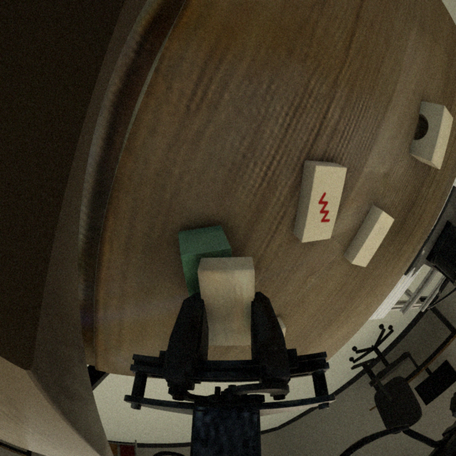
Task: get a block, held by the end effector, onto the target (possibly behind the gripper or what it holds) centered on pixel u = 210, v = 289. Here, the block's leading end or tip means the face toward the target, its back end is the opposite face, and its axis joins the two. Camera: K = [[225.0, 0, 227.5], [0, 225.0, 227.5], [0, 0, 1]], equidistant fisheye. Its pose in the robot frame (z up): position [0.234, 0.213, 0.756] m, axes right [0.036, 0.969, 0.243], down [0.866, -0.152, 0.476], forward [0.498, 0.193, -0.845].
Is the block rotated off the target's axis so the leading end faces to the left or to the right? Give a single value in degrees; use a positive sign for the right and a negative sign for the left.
13
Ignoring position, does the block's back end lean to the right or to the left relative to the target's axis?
Left
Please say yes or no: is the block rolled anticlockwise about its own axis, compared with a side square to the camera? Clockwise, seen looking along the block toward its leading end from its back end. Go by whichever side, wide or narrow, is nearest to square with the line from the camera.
Yes
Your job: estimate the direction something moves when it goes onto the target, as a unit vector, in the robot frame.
[0.00, 0.00, -1.00]
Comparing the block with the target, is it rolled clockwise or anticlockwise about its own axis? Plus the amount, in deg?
0°
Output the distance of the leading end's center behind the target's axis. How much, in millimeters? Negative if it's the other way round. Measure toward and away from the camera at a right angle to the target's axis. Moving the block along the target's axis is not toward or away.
2
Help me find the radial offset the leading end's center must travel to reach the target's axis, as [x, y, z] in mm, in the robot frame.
[-0.4, -9.9, 0.0]
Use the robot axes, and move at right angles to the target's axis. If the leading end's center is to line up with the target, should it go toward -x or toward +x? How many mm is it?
0 mm
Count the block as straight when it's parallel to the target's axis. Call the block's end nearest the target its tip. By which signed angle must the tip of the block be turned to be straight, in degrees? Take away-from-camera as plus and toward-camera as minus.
-12°
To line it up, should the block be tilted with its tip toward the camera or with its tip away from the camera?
Tilt it 12° with its tip toward the camera.
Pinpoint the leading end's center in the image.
(229, 298)
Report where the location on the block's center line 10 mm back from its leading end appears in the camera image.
(229, 308)
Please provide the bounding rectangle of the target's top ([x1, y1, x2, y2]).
[180, 247, 234, 320]
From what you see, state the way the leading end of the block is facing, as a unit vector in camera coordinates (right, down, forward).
[0.02, -0.35, 0.94]
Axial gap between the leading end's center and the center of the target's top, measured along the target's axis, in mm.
11 mm
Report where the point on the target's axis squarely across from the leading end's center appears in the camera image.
(214, 301)
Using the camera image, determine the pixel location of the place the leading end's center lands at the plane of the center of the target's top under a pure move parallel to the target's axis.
(225, 286)
